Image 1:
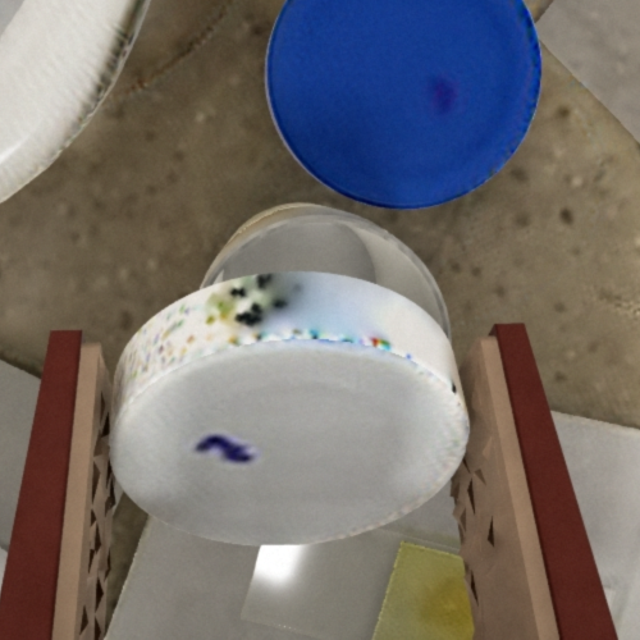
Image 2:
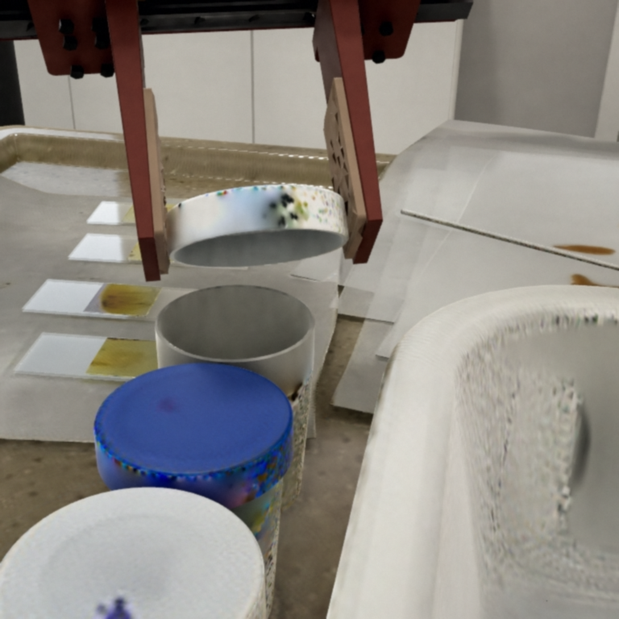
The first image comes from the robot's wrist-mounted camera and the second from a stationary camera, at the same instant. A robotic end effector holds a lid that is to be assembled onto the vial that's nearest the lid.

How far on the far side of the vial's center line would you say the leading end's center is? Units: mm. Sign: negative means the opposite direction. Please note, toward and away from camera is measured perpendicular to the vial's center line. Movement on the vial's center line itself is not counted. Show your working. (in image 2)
Image 2: leading end at (259, 249), vial at (235, 319)
Image 1: leading end at (285, 388), vial at (321, 346)
Let g be the gap along the axis, d the offset away from image 2's camera, and s the offset to the right in image 2
s ≈ 6.0 mm
In image 2 it looks 16.3 mm out along the axis: 0.88 g + 0.48 d - 0.01 s = 16.3
In image 1 it looks 3.3 mm out along the axis: 0.26 g + 0.87 d - 0.42 s = 3.3
Solving: g = 17.9 mm, d = 1.4 mm
Answer: 1.4
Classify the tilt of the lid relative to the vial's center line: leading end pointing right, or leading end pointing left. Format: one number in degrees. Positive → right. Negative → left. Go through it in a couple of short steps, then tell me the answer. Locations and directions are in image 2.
Leading end at (259, 249)
10 mm back along its center line: (255, 208)
If it were straight, that would be at (258, 210)
The difference has a component of 3.3 px left
At about 4.27 px/mm, that's 3.3 / 4.27 = 0.8 mm
Its tail end leans asin(0.8 / 10) = 5° that way, so its leading end points right
Answer: 5
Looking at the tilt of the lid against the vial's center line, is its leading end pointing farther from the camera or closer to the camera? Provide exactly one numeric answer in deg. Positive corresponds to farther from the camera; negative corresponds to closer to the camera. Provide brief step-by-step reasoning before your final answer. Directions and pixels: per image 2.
If it were straight, the lid would be seen about 66° from end-on
It's seen about 101° from end-on
Its tail end leans 101 - 66 = 35° farther from the camera, so its leading end points closer to the camera
Answer: -35
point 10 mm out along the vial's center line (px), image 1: (327, 365)
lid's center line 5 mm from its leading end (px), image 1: (288, 422)
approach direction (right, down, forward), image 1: [-0.05, -0.06, 1.00]
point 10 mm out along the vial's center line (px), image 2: (234, 282)
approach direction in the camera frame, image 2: [-0.02, 0.88, 0.47]
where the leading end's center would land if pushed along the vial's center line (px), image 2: (259, 316)
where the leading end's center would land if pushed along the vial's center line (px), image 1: (279, 352)
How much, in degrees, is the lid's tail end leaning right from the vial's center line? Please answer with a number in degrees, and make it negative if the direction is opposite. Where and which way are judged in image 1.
1
